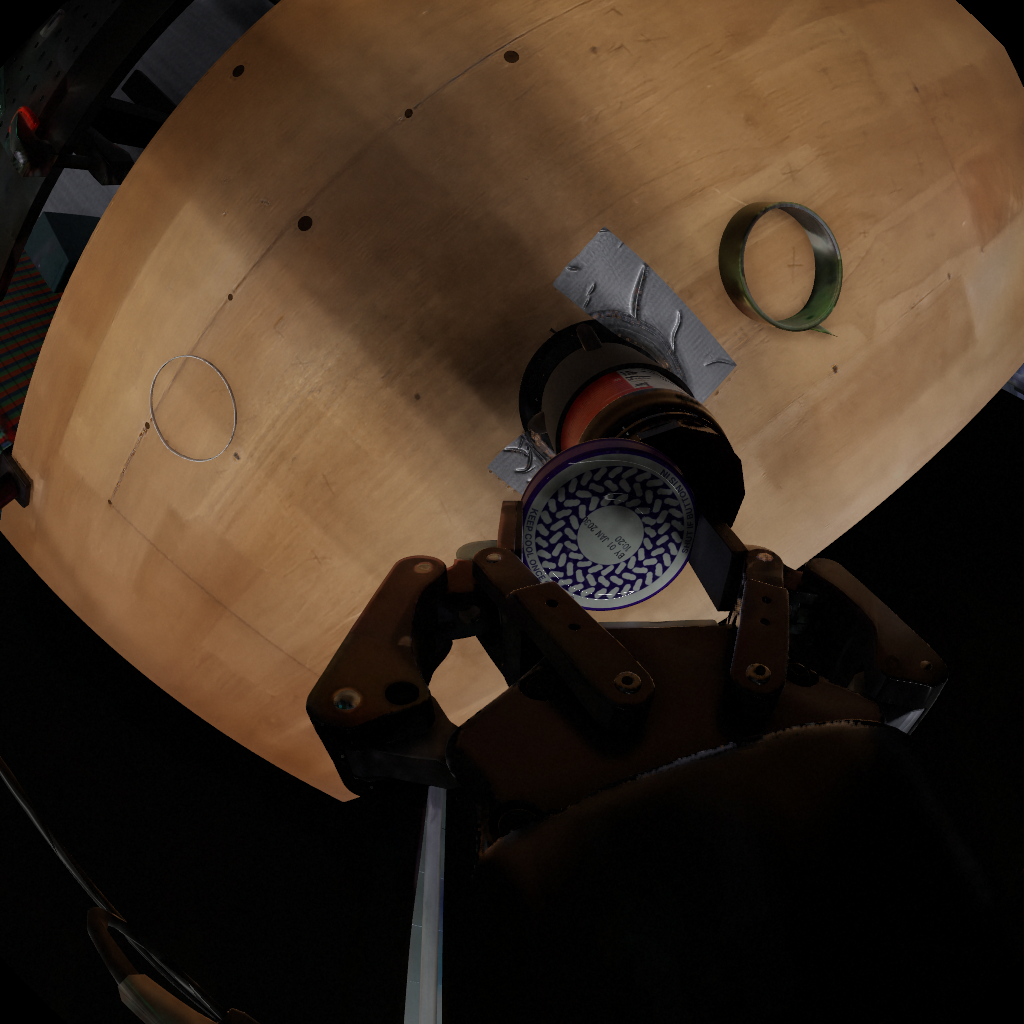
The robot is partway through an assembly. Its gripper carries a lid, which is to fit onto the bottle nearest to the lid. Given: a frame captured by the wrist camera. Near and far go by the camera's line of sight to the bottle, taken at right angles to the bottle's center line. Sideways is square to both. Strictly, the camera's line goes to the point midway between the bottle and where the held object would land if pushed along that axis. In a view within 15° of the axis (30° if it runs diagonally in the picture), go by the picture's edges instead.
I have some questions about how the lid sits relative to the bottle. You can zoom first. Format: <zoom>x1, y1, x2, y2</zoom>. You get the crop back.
<zoom>400, 210, 920, 730</zoom>
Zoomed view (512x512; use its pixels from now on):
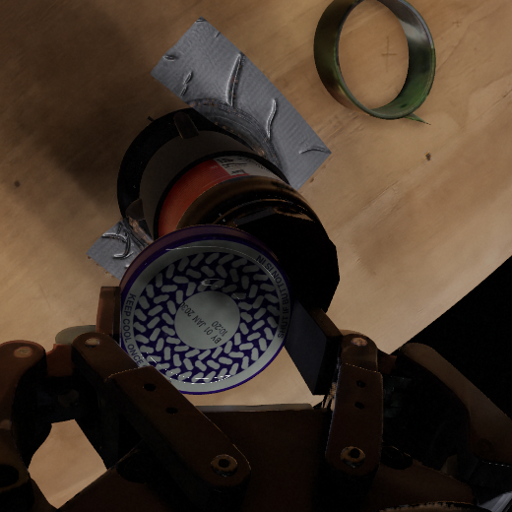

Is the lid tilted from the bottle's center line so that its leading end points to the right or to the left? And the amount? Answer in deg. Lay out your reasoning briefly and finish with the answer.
Leading end at (203, 310)
10 mm back along its center line: (208, 323)
If it were straight, that would be at (209, 324)
The difference has a component of 0.1 px to the left
At about 2.8 px/mm, that's 0.1 / 2.8 = 0.0 mm
Its rear end leans asin(0.0 / 10) = 0° that way
=> 0°

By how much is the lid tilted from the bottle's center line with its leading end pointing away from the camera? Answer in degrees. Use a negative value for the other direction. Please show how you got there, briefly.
If it were straight, the lid would be seen about 33° from end-on
It's seen about 29° from end-on
Its rear end leans 33 - 29 = 4° nearer to the camera, so its leading end points further from the camera
=> 4

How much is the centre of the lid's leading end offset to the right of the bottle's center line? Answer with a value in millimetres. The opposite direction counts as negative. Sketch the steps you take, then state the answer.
Leading end at (203, 310), bottle at (272, 286)
Gap along the axis ≈ 5.1 mm
Pushed straight on, it lands at (201, 303)
Its miss has a component of 70.5 px to the left
Scale that way ≈ 2.57 px/mm
Offset = 70.5 / 2.57 = 27.4 mm
=> -27.4
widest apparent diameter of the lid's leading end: 177 px
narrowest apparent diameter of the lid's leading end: 155 px
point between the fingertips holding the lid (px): (202, 306)
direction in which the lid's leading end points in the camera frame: [0.02, -0.43, 0.90]
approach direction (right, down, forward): [-0.03, -0.49, 0.87]
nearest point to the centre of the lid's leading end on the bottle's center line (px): (276, 293)
